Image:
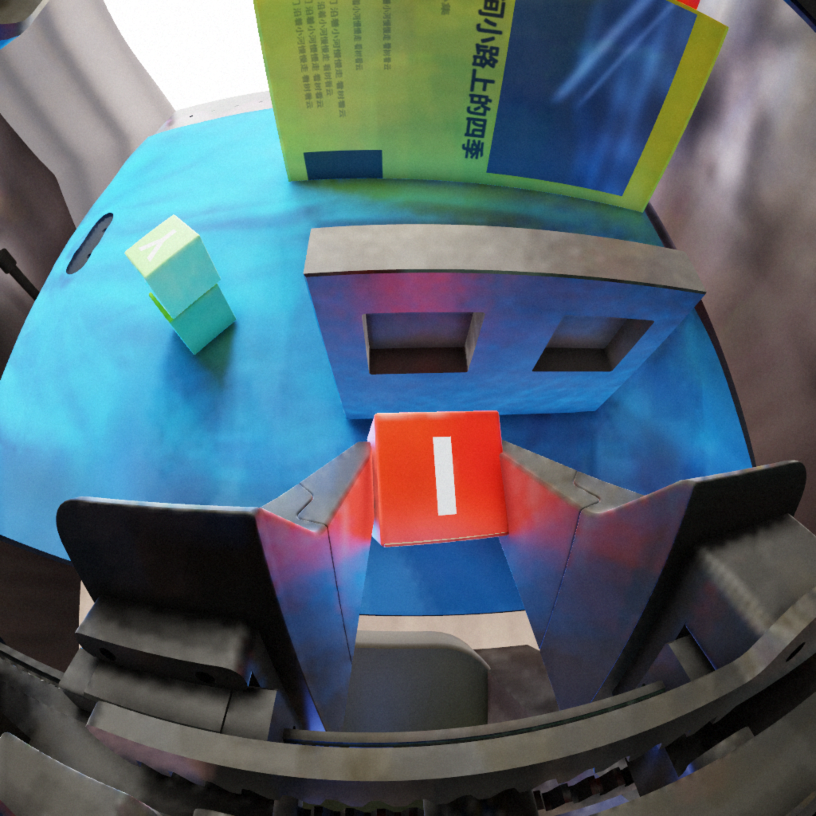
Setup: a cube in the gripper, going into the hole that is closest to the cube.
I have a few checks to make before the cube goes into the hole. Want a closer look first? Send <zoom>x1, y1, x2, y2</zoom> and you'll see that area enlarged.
<zoom>240, 280, 650, 690</zoom>
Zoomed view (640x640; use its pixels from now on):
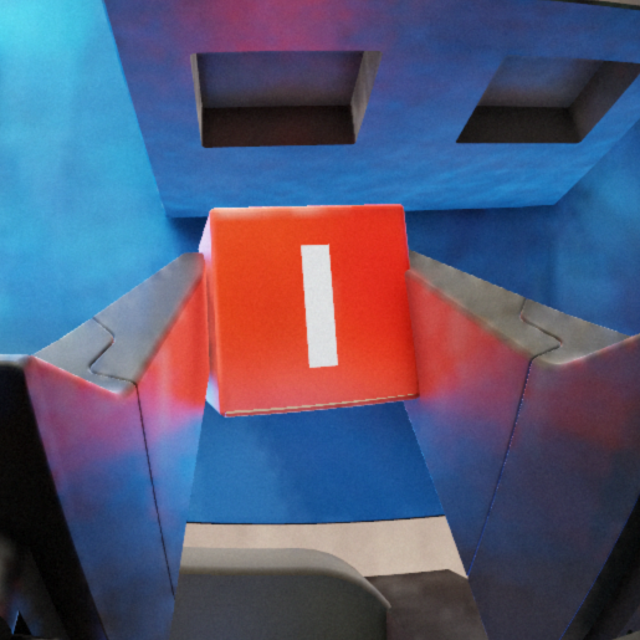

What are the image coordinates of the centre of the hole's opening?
(283, 103)

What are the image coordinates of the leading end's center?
(290, 226)

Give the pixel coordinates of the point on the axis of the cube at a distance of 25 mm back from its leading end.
(300, 374)

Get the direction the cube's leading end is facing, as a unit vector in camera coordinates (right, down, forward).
[-0.06, -0.97, 0.25]

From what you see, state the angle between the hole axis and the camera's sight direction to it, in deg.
57°

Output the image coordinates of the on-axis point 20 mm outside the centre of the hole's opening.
(289, 195)

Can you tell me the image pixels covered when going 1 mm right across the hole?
5.0

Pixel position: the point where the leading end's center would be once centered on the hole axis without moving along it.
(291, 237)

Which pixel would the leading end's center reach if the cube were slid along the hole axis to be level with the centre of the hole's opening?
(281, 88)

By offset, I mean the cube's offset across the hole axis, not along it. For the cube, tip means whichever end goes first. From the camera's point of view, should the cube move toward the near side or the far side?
Toward the far side.

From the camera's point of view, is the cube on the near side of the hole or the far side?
The near side.

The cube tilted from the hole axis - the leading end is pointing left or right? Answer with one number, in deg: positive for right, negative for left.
-1

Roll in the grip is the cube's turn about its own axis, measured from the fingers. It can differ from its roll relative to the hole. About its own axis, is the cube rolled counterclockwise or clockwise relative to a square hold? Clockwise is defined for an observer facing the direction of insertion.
Clockwise

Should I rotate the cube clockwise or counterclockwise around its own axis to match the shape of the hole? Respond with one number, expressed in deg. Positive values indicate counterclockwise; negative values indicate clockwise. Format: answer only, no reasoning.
7

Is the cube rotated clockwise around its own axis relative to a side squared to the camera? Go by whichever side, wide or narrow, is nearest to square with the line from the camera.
Yes

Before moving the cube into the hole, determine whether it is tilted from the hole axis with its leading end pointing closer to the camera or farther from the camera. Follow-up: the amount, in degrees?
Closer, 10°
